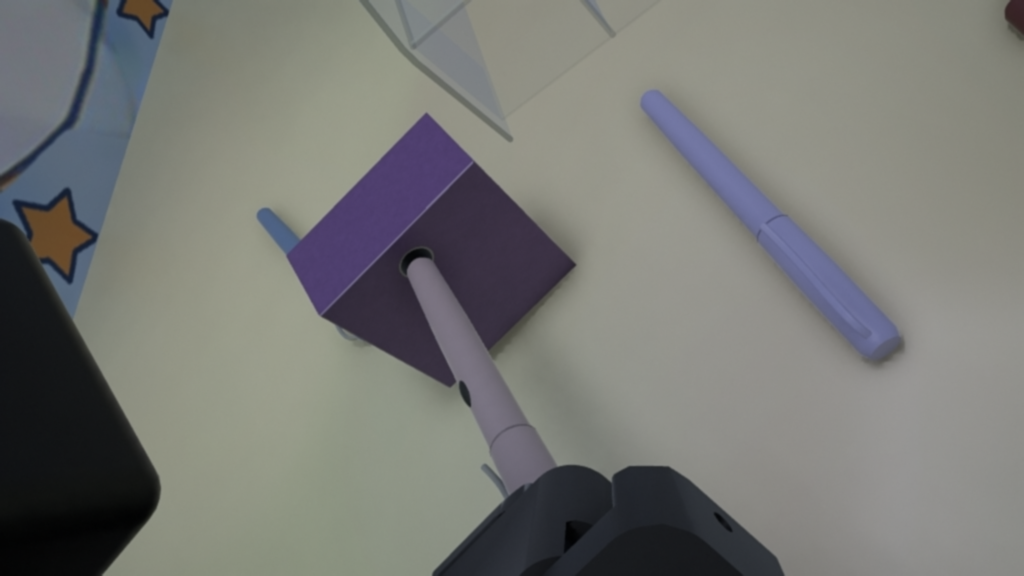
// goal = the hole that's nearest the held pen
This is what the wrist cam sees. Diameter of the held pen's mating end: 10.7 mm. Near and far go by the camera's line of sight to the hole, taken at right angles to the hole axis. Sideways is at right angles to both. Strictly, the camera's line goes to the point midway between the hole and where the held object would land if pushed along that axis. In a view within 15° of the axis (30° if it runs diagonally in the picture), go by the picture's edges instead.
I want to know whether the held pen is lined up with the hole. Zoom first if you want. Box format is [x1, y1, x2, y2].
[360, 220, 490, 350]
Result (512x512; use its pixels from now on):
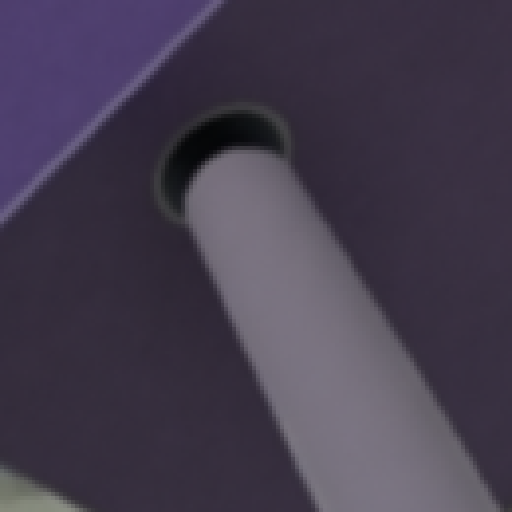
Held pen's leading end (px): (235, 186)
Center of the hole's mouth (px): (223, 166)
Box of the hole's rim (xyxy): [161, 111, 284, 221]
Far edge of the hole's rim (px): (251, 204)
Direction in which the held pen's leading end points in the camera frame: [-0.37, -0.55, 0.75]
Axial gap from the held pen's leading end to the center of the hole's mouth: 8 mm
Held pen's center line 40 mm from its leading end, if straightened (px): (454, 482)
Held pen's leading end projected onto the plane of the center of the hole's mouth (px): (198, 136)
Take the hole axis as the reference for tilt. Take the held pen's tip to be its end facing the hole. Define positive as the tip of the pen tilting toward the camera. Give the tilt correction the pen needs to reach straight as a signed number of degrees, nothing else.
9
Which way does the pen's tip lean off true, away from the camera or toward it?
Away
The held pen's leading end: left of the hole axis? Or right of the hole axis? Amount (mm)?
0 mm
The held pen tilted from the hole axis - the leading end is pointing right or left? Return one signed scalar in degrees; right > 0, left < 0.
+5
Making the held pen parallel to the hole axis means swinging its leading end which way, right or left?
Left
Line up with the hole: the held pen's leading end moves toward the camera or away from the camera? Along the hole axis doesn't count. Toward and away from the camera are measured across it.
Away
